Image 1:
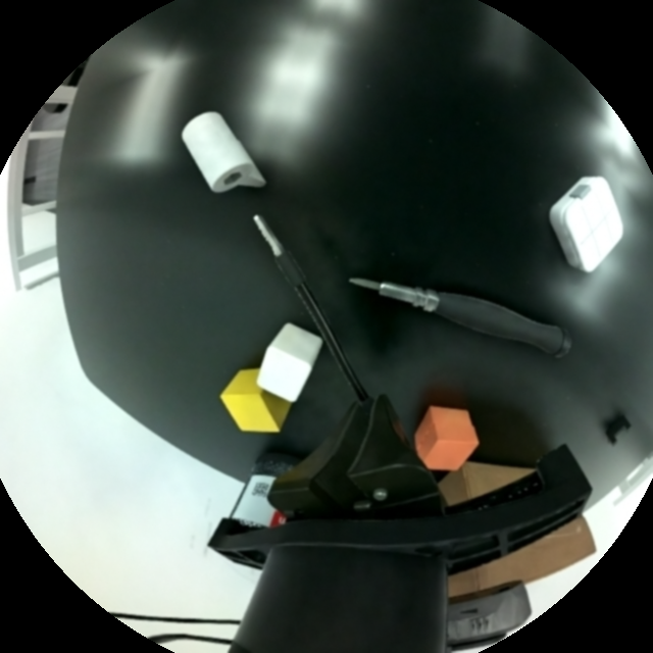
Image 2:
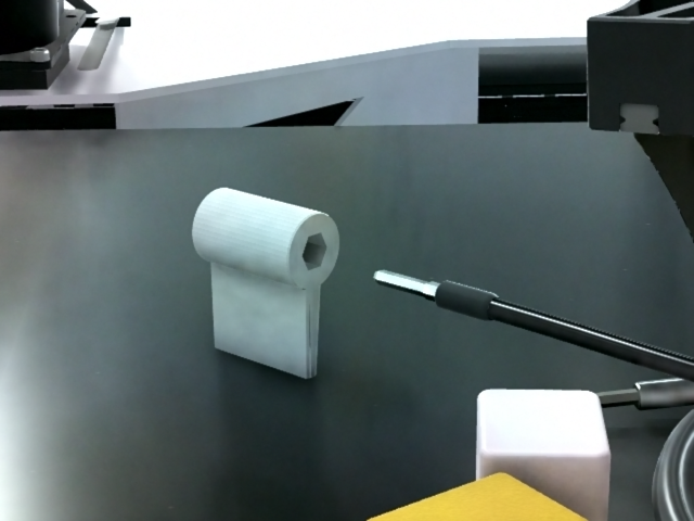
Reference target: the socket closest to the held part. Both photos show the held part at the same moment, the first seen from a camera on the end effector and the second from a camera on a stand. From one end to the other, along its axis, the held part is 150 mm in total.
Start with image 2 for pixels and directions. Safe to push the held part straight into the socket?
Yes. It's lined up and straight, so guide it straight in.
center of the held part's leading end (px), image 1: (256, 216)
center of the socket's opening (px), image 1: (233, 178)
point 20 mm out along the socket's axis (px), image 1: (254, 213)
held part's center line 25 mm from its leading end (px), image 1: (286, 263)
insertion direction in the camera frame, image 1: [-0.50, -0.81, -0.30]
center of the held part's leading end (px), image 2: (376, 275)
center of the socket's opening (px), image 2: (314, 251)
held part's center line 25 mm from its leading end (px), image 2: (456, 298)
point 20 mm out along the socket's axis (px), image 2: (374, 268)
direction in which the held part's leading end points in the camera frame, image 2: [-0.77, -0.21, 0.60]
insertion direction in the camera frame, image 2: [-0.77, -0.21, 0.60]
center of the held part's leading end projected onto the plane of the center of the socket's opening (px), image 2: (313, 258)
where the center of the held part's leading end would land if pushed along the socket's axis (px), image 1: (234, 179)
